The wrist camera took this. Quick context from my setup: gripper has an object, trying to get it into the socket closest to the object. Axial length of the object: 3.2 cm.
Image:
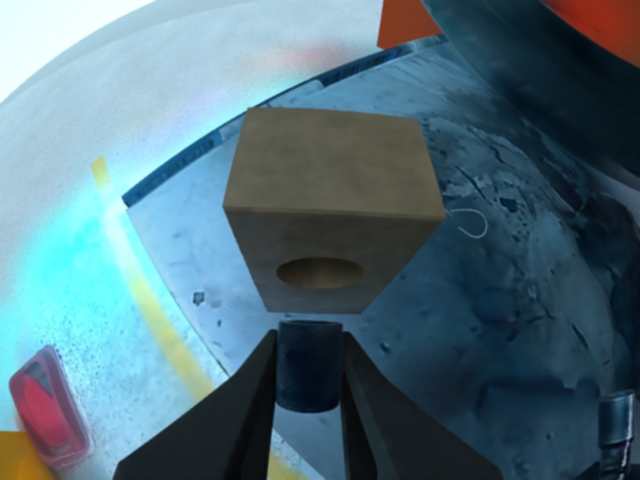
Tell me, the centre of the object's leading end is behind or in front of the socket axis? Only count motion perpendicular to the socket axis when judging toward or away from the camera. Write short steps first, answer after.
Leading end at (310, 322), socket at (320, 275)
Gap along the axis ≈ 11.5 mm
Pushed straight in, it lands at (310, 292)
Its miss has a component of 17.4 px away from the viewer
Scale that way ≈ 0.89 px/mm
Offset = 17.4 / 0.89 = 19.6 mm
Answer: behind
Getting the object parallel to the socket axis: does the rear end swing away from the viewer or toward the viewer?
toward
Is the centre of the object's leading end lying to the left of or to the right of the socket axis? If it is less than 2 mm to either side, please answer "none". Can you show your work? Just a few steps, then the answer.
Leading end at (310, 322), socket at (320, 275)
Gap along the axis ≈ 11.5 mm
Pushed straight in, it lands at (310, 292)
Its miss has a component of 9.8 px to the left
Scale that way ≈ 2.86 px/mm
Offset = 9.8 / 2.86 = 3.4 mm
Answer: left
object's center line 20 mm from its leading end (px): (308, 374)
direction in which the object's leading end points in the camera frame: [0.04, -0.98, 0.21]
